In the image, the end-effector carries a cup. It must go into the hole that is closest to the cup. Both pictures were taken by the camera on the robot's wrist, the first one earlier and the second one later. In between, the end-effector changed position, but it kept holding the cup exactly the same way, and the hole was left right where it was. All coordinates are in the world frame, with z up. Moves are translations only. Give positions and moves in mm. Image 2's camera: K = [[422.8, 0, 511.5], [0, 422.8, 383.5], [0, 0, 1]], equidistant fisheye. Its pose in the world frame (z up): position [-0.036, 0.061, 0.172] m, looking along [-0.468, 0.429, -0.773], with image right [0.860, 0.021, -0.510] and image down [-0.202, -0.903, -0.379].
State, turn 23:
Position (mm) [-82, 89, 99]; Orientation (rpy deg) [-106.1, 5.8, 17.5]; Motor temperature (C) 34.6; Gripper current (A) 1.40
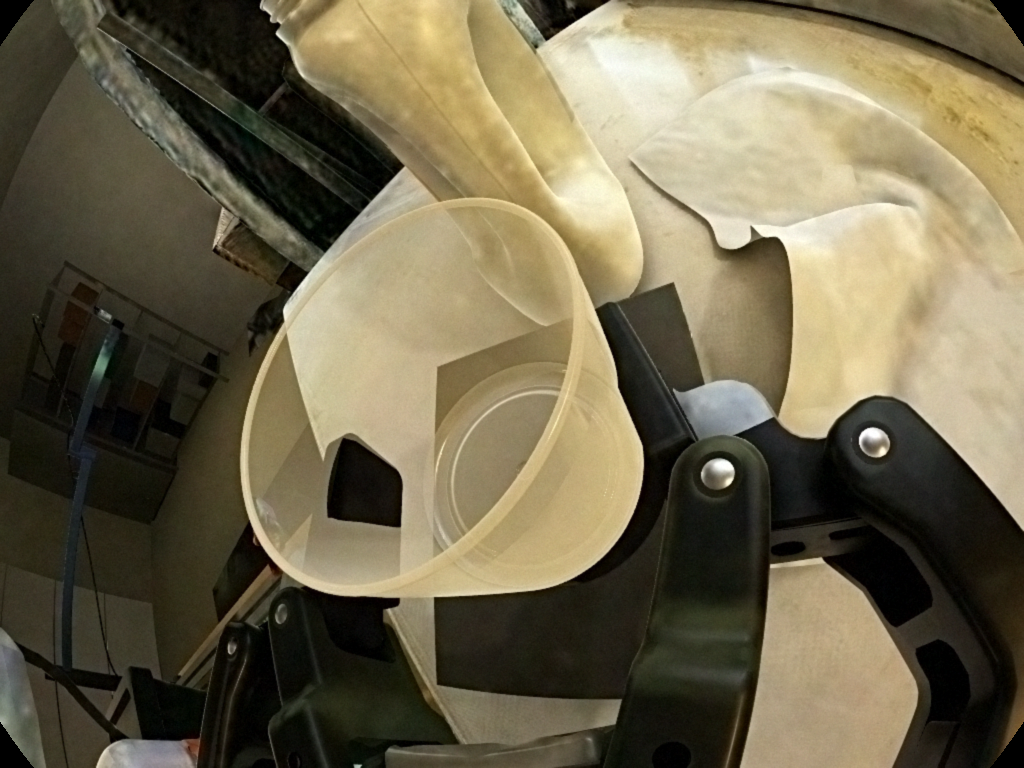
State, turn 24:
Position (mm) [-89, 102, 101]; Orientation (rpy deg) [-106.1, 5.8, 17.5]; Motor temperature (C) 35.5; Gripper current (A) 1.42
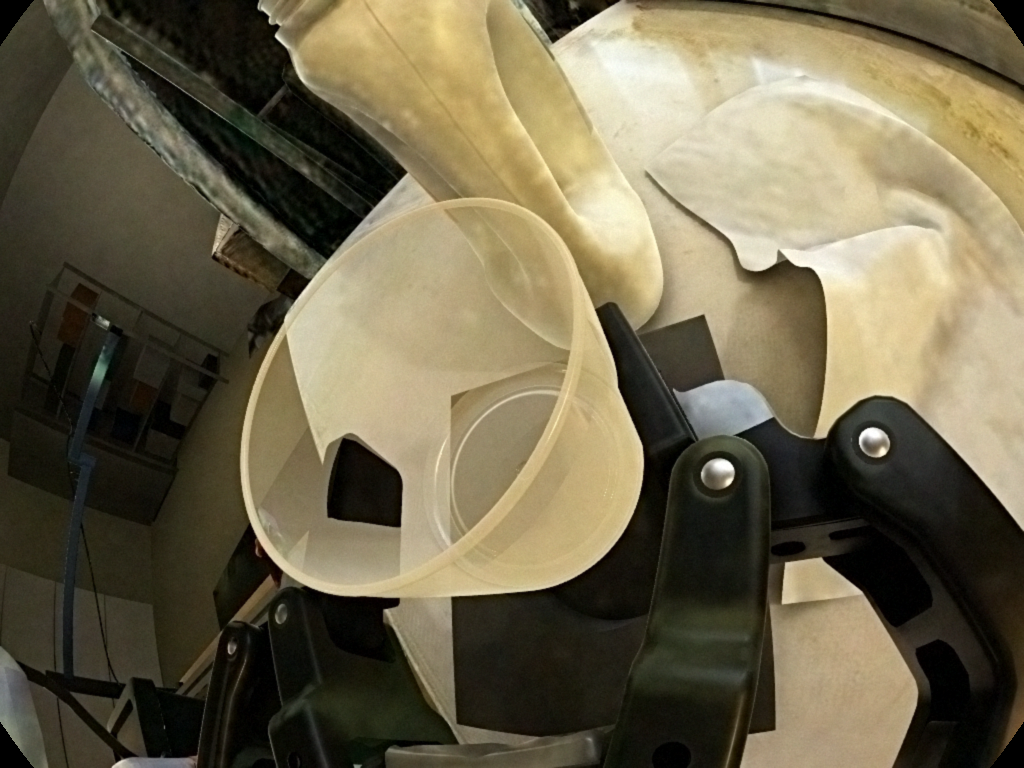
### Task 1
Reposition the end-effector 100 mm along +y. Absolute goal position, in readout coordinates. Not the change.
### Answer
[-89, 202, 101]
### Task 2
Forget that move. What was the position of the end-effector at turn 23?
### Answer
[-82, 89, 99]
